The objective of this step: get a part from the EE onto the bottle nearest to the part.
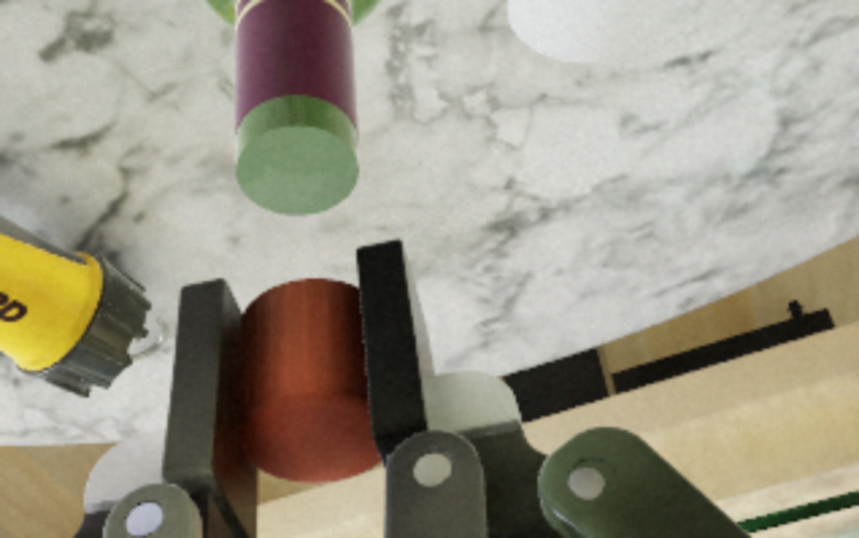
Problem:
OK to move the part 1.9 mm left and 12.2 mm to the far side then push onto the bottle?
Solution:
No. That move goes the wrong way. Tilt the part's rear end 3° to the far side, pivoting on its leading end. Move the part 1.9 mm left and 12.2 mm to the near side. Then push it straight on.
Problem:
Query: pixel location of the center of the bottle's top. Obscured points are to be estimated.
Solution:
(297, 173)
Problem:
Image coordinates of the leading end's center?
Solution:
(313, 328)
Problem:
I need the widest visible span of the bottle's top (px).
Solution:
124
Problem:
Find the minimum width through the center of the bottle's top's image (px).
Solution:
90
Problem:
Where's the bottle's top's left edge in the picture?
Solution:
(234, 174)
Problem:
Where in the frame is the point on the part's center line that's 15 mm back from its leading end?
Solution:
(316, 403)
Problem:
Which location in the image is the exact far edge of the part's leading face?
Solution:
(314, 376)
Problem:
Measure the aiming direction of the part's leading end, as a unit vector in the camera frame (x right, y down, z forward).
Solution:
[-0.07, -0.70, 0.71]
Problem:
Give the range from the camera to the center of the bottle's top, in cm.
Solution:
17.7 cm
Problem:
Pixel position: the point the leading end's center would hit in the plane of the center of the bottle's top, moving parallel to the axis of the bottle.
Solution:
(310, 223)
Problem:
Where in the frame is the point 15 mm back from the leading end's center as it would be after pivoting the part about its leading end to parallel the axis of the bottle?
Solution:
(316, 407)
